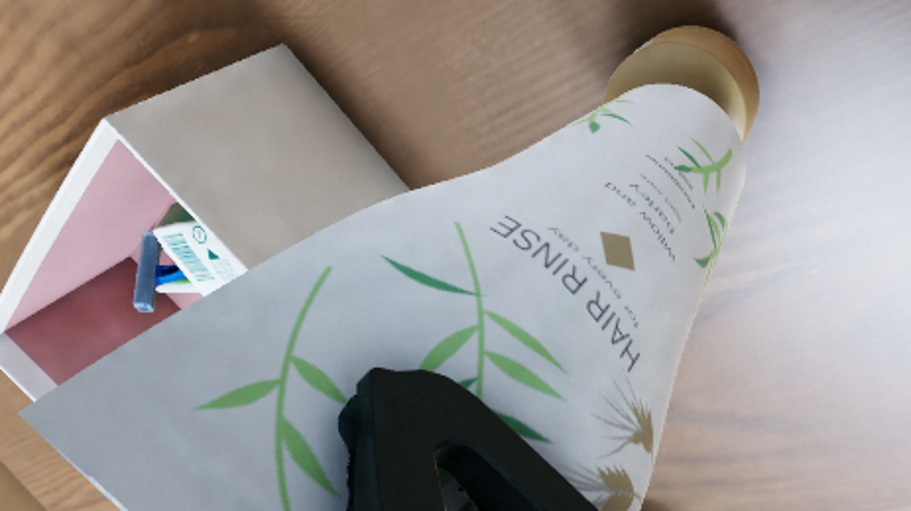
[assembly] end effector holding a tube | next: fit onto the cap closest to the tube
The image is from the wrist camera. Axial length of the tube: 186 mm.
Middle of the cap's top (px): (671, 119)
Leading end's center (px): (664, 165)
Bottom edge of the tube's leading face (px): (656, 240)
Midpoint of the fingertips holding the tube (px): (372, 401)
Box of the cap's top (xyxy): [601, 42, 745, 188]
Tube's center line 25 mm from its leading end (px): (643, 192)
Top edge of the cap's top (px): (678, 43)
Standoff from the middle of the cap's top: 22 mm
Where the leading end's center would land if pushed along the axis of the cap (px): (683, 139)
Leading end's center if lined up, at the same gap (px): (651, 144)

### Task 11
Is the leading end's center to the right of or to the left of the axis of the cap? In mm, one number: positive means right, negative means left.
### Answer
5

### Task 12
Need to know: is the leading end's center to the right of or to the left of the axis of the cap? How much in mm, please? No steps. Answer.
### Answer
5 mm right

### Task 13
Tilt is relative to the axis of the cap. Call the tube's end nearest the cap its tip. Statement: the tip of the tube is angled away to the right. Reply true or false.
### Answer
false

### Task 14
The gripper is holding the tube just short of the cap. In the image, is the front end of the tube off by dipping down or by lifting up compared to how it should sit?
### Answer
down

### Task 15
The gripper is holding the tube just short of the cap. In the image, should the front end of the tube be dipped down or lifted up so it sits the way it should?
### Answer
up

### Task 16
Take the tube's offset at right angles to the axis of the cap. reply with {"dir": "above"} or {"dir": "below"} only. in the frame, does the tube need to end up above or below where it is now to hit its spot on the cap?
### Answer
{"dir": "above"}

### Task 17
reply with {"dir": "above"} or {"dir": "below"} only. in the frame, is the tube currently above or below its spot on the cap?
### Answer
{"dir": "below"}
